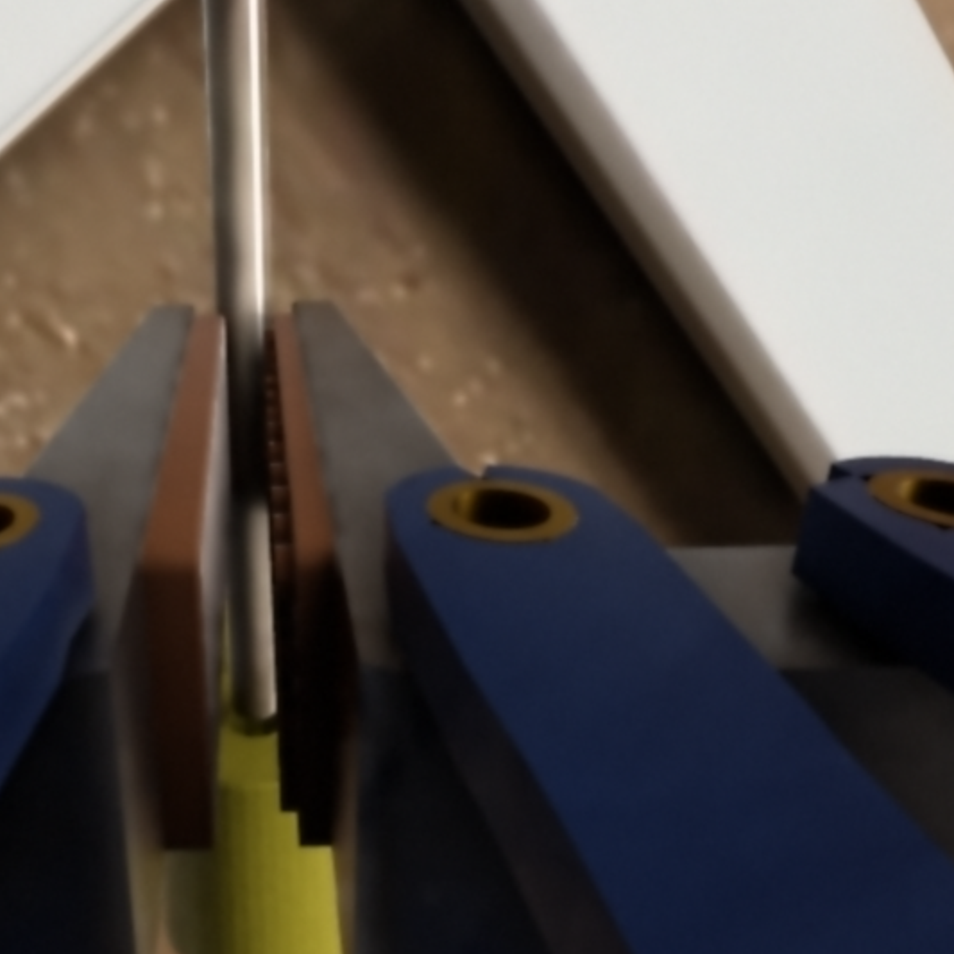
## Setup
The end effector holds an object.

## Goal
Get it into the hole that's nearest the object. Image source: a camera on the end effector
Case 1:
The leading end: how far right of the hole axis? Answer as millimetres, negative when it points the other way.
0.0

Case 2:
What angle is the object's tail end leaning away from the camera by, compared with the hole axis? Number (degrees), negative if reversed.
-3

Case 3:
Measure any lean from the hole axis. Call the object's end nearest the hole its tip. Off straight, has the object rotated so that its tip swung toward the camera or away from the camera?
Away from the camera

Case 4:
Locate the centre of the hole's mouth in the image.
x=255, y=720

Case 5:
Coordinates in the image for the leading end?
x=254, y=708

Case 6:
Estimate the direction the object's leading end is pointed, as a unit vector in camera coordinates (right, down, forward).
[0.03, 0.94, 0.33]

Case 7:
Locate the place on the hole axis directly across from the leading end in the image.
x=255, y=707

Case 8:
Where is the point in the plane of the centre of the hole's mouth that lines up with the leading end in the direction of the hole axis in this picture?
x=255, y=721

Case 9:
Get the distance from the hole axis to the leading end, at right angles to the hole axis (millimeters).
0.1
